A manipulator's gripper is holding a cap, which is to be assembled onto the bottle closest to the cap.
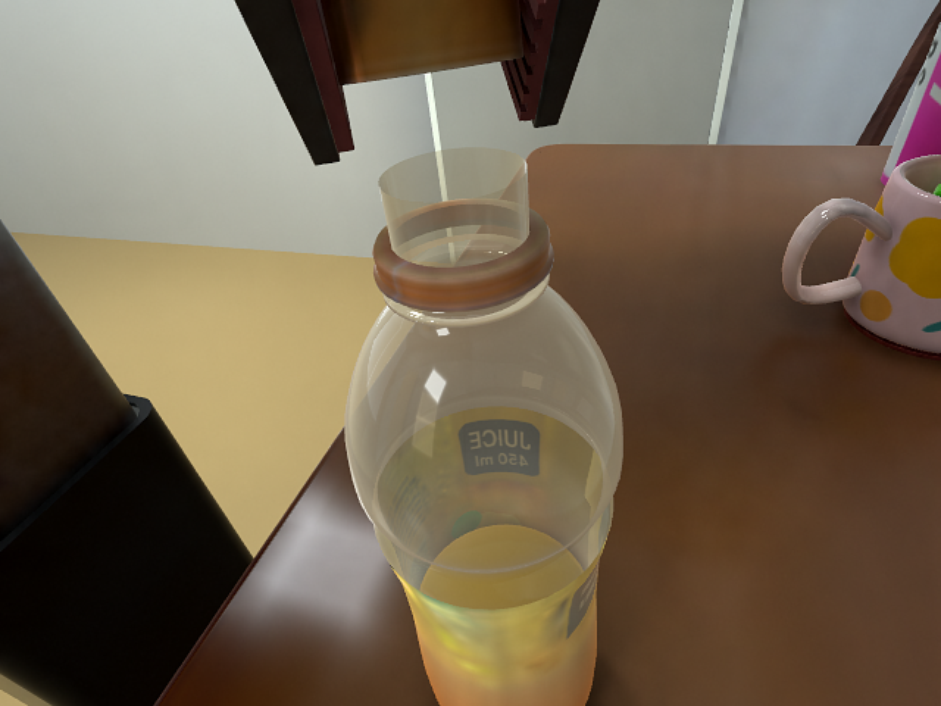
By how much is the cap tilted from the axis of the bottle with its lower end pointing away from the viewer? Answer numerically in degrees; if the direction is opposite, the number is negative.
-9
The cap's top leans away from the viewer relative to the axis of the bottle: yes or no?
Yes
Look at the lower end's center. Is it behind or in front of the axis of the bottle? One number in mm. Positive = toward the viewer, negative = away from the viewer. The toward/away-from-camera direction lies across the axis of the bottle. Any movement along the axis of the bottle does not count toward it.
-9.9
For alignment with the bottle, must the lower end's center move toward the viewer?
Yes
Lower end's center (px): [429, 71]
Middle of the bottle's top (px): [459, 232]
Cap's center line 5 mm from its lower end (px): [424, 37]
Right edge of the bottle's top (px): [548, 221]
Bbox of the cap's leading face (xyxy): [335, 57, 523, 86]
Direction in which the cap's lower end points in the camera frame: [0.13, 0.86, 0.49]
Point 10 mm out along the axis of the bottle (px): [453, 179]
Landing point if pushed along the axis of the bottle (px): [447, 212]
